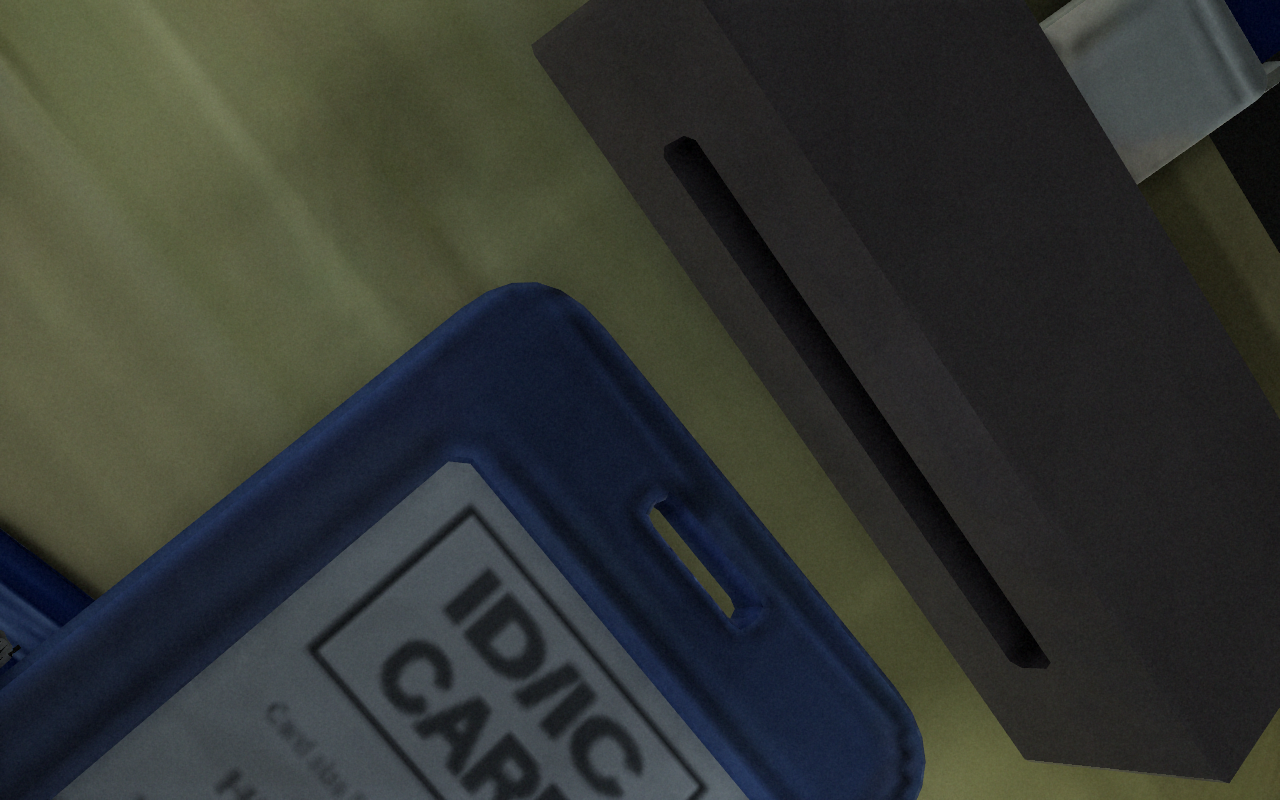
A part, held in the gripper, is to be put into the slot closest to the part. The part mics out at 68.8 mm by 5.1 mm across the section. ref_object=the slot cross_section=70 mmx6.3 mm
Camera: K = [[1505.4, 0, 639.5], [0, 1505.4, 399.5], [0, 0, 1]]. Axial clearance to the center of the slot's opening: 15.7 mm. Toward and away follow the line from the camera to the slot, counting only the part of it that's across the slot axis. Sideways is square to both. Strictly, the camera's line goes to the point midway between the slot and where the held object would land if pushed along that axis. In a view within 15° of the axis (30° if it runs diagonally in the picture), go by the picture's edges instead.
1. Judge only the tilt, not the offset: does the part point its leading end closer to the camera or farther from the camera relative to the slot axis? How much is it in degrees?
closer, 4°

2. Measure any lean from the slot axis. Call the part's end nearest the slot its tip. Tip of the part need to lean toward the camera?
No

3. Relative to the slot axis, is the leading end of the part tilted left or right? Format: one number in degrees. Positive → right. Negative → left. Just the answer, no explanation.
1

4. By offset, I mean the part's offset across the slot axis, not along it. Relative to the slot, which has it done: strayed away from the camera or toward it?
away

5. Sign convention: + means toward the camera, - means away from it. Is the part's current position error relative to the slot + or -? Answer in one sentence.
The error is -.

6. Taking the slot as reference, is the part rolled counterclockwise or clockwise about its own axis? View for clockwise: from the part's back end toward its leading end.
counterclockwise

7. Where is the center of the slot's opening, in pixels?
(862, 416)

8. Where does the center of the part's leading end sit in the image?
(746, 512)

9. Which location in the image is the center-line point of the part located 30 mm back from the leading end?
(538, 714)

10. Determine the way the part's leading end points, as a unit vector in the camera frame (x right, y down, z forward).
[0.68, -0.61, 0.40]

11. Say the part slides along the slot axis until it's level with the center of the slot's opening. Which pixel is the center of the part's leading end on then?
(836, 420)

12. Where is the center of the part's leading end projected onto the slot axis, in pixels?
(770, 510)

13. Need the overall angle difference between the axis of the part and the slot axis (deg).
4°
